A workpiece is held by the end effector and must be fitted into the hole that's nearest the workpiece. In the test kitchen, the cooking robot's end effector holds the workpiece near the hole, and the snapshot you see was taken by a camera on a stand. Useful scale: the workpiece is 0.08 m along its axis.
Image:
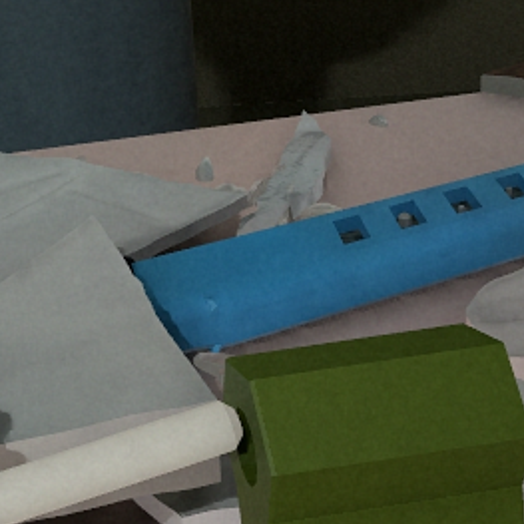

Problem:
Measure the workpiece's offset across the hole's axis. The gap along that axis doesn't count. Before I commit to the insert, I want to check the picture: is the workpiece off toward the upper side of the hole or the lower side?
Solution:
It's off toward the upper side in the picture.
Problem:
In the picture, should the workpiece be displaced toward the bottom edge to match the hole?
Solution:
Yes
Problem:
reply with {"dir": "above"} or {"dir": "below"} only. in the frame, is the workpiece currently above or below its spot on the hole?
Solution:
{"dir": "above"}
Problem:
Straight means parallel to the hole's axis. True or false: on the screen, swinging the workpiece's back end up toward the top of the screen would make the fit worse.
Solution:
False
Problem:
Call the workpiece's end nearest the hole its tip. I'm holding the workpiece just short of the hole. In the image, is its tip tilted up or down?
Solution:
Up
